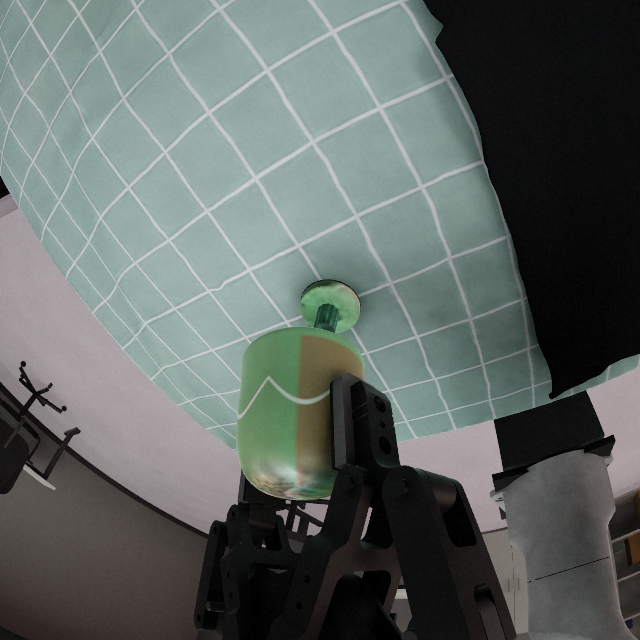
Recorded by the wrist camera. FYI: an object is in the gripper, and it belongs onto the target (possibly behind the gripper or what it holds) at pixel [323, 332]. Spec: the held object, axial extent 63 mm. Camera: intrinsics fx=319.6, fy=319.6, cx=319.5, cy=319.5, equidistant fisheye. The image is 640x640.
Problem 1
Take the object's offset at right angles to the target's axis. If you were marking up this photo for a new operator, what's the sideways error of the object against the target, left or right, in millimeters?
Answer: Left, 5.7 mm

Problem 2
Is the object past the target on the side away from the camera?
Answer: No

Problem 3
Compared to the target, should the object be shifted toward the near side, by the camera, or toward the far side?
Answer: Toward the far side, 3.2 mm.

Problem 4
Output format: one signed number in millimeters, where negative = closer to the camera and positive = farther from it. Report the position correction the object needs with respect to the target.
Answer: 3.2

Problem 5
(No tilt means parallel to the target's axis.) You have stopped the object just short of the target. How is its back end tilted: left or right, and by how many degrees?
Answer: Right, 10°

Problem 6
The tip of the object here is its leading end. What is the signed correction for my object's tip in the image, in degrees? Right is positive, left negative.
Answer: 10°

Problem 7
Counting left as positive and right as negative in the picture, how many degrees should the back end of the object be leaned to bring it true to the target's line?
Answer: 10°

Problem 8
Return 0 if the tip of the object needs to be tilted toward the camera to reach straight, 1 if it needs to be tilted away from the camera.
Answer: 1

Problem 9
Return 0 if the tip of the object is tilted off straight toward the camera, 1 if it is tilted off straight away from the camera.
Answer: 0

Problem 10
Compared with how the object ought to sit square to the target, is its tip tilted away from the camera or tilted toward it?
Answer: Toward it
